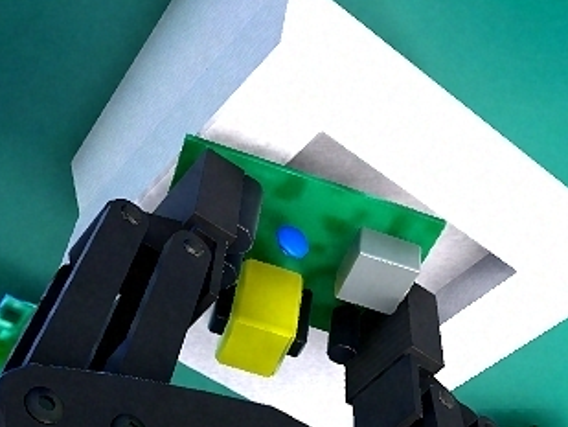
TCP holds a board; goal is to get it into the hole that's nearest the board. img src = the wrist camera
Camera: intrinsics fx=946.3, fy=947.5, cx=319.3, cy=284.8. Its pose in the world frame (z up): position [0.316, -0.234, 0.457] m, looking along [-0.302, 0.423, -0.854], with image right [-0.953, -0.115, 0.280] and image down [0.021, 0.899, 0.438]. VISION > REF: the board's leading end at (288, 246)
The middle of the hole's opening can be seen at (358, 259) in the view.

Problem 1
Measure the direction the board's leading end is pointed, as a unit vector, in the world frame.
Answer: [-0.31, -0.35, -0.88]

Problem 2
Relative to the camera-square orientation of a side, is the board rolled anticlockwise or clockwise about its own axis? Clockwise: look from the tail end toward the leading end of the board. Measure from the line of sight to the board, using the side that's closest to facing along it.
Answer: clockwise

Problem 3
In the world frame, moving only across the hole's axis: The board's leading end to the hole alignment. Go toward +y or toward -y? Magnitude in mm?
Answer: +y, 4.9 mm

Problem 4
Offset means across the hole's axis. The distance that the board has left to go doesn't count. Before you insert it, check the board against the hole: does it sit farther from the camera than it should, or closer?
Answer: Closer

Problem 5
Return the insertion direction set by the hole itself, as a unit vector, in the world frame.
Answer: [-0.29, -0.35, -0.89]

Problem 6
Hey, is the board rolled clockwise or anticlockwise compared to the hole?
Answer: anticlockwise

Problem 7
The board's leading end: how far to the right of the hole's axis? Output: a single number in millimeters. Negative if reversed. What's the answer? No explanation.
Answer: -13.5

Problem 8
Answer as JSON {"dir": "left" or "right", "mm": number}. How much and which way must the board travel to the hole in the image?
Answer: {"dir": "right", "mm": 13.5}

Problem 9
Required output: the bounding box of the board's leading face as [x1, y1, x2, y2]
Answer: [143, 132, 447, 341]

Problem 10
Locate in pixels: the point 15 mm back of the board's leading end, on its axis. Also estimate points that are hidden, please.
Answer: (278, 304)

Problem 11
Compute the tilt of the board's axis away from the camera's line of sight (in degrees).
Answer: 44°

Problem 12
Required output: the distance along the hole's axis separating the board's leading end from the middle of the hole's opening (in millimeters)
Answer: 4.2 mm

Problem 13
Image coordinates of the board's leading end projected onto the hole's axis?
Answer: (357, 274)

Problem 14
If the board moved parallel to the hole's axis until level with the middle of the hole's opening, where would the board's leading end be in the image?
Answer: (290, 231)
